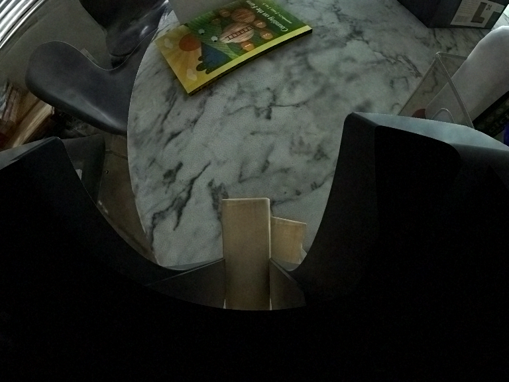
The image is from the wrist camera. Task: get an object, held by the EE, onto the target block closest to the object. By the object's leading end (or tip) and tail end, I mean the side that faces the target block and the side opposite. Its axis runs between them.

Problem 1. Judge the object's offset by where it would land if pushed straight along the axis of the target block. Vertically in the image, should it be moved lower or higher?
Lower
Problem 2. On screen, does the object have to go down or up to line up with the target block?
Down
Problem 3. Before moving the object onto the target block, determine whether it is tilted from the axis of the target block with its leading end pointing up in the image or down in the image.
up
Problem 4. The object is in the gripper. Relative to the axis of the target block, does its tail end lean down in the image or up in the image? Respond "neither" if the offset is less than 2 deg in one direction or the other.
down
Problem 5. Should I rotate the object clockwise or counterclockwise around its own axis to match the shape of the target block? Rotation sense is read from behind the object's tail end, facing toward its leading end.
clockwise
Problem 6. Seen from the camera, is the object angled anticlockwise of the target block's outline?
Yes
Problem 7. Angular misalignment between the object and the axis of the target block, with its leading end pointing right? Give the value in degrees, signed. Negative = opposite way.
-0.4
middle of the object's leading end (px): (250, 264)
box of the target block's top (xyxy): [244, 215, 307, 333]
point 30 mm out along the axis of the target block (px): (272, 282)
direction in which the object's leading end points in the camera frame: [0.13, 0.07, 0.99]
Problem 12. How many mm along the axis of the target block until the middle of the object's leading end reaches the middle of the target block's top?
Hard to tell from nearly end-on: probably 12 to 28 mm. A side view would settle it.
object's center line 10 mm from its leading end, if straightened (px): (247, 265)
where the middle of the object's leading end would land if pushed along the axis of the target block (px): (254, 262)
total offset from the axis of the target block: 16 mm
